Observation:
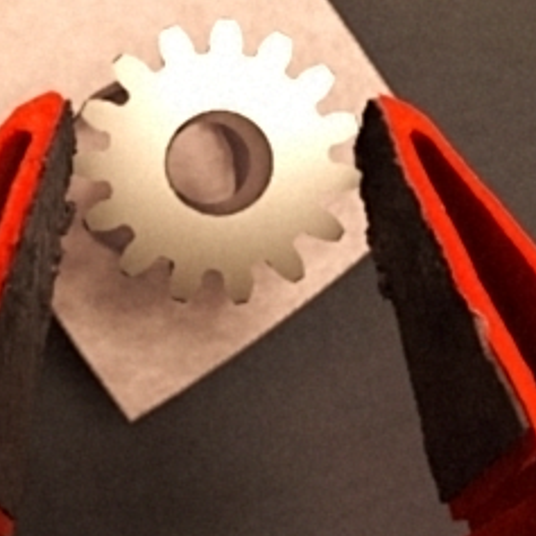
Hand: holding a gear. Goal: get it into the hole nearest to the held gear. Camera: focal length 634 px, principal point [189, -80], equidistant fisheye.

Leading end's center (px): [208, 162]
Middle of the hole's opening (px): [159, 166]
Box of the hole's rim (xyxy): [60, 73, 253, 263]
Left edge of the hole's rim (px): [59, 160]
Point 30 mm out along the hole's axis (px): [190, 147]
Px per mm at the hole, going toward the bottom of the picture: 4.2
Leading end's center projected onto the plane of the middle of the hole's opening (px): [172, 179]
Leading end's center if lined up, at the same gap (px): [193, 145]
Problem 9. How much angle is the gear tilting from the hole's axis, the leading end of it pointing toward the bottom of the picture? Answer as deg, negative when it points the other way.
-7
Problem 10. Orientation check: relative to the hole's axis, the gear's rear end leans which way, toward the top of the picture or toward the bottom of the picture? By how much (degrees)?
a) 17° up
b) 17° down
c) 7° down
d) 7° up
c
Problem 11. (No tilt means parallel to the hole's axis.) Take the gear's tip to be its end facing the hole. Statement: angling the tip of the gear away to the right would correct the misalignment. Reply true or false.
false
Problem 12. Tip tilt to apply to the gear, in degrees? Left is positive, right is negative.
+11°
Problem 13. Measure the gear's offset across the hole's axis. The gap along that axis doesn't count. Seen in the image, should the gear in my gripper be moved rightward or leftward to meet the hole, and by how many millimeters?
Leftward, 3 mm
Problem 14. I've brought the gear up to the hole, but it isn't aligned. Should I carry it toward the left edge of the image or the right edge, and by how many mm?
The left edge, 3 mm
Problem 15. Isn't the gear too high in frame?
No
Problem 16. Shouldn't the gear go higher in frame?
Yes
